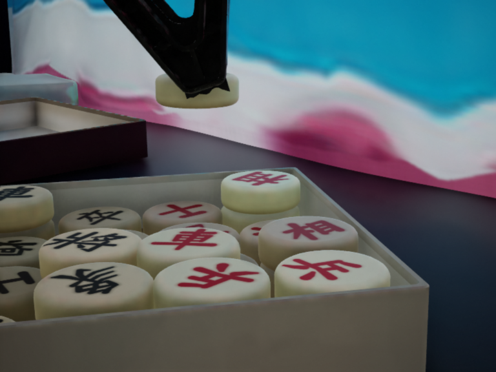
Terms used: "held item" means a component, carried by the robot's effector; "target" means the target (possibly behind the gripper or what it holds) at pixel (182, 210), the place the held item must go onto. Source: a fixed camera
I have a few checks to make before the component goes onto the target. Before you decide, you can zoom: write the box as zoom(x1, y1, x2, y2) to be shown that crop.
zoom(120, 90, 300, 270)
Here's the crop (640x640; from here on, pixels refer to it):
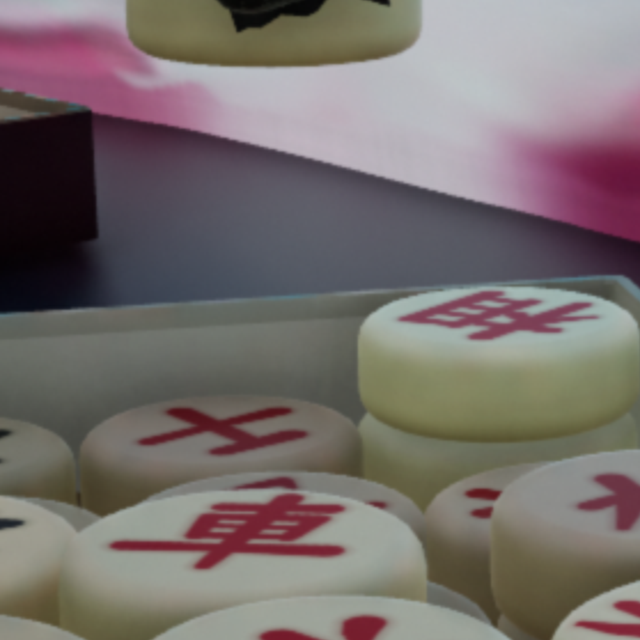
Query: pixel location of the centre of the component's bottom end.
[275, 49]
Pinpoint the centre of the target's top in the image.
[221, 428]
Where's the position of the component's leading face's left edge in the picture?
[128, 50]
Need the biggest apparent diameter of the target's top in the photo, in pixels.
277 px
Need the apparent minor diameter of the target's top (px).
77 px
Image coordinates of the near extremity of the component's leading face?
[277, 71]
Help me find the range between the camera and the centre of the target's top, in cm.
26.1 cm
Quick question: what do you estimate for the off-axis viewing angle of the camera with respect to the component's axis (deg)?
82°
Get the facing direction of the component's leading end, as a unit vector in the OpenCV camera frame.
[0.00, 0.97, 0.25]
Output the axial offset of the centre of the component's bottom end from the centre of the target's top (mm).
35.6 mm
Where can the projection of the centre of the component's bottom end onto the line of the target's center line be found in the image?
[206, 50]
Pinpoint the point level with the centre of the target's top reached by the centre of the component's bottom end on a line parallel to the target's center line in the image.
[287, 427]
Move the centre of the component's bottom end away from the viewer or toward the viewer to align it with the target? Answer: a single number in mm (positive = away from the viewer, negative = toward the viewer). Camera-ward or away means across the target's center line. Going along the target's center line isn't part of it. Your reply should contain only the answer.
+0.6
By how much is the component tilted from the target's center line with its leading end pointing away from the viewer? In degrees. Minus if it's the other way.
0
